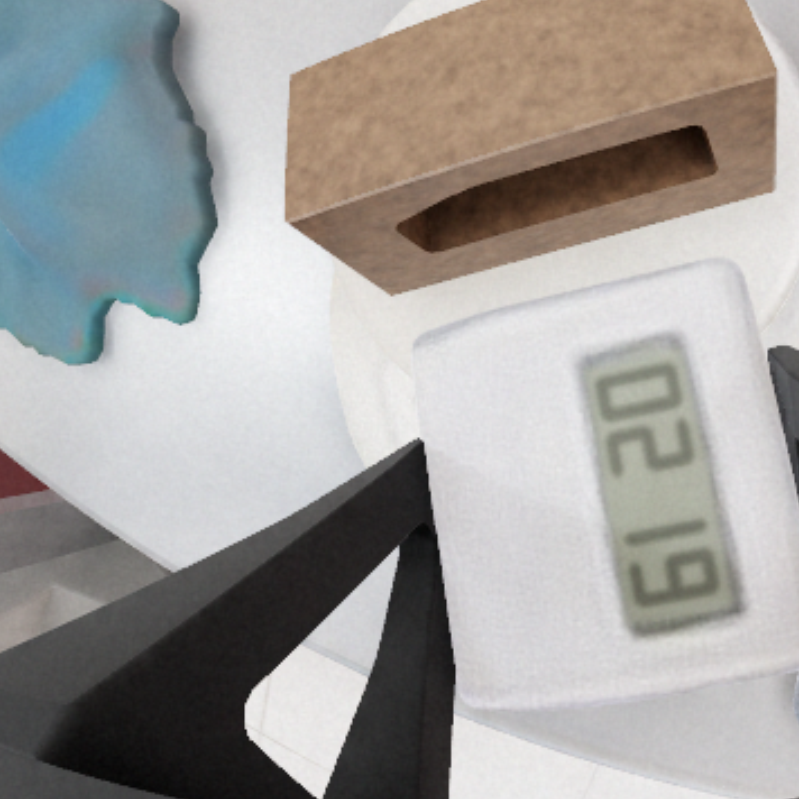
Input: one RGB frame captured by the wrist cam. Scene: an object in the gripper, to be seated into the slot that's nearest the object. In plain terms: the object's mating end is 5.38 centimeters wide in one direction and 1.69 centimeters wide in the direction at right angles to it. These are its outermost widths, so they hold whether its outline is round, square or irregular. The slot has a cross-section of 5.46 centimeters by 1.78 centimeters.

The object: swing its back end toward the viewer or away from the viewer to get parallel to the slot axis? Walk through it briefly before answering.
If it were straight, the object would be seen about 69° from end-on
It's seen about 73° from end-on
Its back end leans 73 - 69 = 4° away from the viewer, so its leading end points toward the viewer
So: Toward

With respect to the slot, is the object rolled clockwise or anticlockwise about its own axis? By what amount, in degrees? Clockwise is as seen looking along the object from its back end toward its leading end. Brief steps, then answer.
Across its leading end, its midline runs from x=421, y=338 to x=738, y=262
Matched to the slot, that would run from x=422, y=338 to x=738, y=261
So it's rolled about 1° clockwise
So: 1° clockwise

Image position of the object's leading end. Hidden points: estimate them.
x=574, y=302

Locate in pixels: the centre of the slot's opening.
x=553, y=192

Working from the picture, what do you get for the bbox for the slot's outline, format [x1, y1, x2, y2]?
[396, 126, 718, 250]

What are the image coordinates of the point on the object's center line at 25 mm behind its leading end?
x=604, y=462

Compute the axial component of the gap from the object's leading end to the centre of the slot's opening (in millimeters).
18.8

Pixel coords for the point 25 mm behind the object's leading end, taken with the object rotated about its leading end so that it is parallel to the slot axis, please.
x=604, y=461

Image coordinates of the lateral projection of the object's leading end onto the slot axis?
x=574, y=298

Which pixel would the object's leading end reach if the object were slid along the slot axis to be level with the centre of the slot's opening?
x=554, y=197
